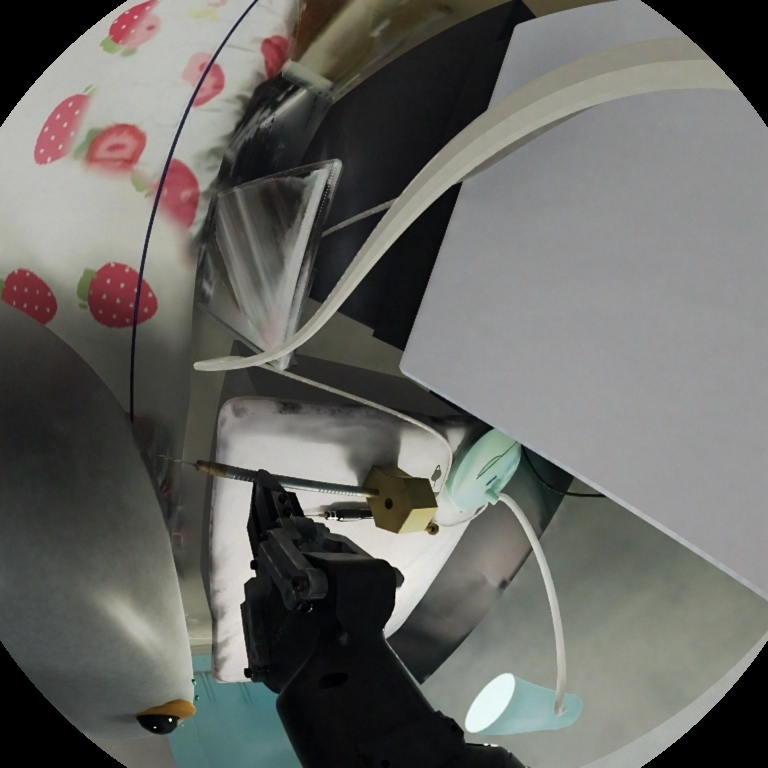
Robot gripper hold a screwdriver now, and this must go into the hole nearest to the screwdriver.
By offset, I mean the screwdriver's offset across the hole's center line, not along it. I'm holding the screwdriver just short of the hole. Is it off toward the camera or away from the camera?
It's off away from the camera.
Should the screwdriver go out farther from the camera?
No
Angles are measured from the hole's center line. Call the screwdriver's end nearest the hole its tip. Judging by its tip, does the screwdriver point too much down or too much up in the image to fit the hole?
down
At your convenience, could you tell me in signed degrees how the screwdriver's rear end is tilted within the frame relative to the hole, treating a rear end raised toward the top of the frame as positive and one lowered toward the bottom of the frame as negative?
+4°
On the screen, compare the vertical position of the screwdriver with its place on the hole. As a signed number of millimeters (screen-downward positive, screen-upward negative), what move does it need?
+9 mm
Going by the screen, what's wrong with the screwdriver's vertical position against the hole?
It's high
